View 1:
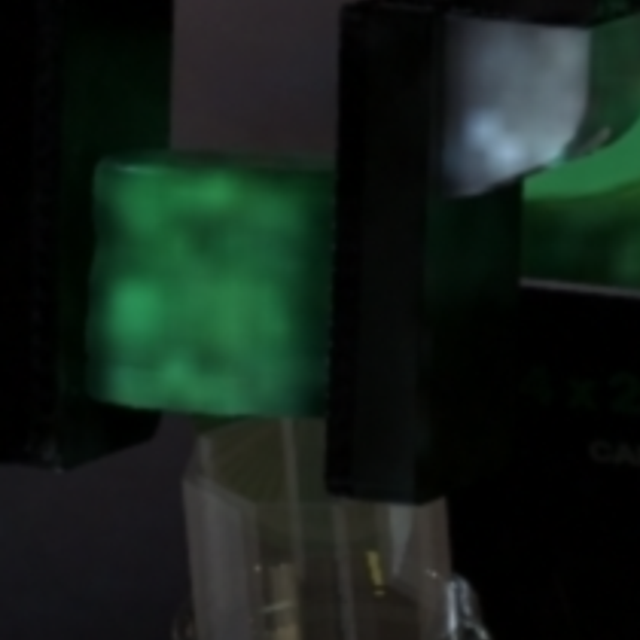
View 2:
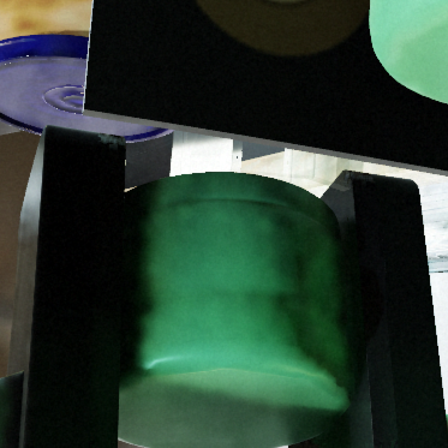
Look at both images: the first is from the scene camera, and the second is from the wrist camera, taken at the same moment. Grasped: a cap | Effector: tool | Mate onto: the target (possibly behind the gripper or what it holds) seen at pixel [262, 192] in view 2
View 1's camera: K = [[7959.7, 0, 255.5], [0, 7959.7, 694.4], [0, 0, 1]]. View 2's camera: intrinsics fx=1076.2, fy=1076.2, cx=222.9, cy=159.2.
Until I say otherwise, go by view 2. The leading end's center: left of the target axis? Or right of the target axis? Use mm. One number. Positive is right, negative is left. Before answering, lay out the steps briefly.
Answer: Leading end at (214, 236), target at (262, 192)
Gap along the axis ≈ 4.8 mm
Pushed straight on, it lands at (218, 189)
Its miss has a component of 44.3 px left
Scale that way ≈ 9.84 px/mm
Offset = 44.3 / 9.84 = 4.5 mm
Answer: -4.5

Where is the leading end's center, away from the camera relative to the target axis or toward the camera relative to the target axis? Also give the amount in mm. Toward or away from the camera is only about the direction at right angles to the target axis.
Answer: away, 0.1 mm

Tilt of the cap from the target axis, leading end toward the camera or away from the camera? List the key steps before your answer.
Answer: If it were straight, the cap would be seen about 81° from end-on
It's seen about 61° from end-on
Its tail end leans 81 - 61 = 20° toward the camera, so its leading end points away from the camera
Answer: away

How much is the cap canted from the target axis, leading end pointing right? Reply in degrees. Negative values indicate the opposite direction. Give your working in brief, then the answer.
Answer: Leading end at (214, 236)
10 mm back along its center line: (216, 328)
If it were straight, that would be at (207, 336)
The difference has a component of 9.2 px right
At about 10.3 px/mm, that's 9.2 / 10.3 = 0.9 mm
Its tail end leans asin(0.9 / 10) = 5° that way, so its leading end points left
Answer: -5
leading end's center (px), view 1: (248, 402)
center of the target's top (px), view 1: (311, 456)
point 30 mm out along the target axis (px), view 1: (280, 96)
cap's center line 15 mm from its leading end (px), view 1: (256, 207)
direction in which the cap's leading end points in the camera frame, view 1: [-0.04, 0.99, 0.13]
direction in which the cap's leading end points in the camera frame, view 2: [-0.02, -0.84, 0.55]
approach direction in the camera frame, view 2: [0.07, -0.97, 0.23]
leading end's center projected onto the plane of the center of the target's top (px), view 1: (253, 459)
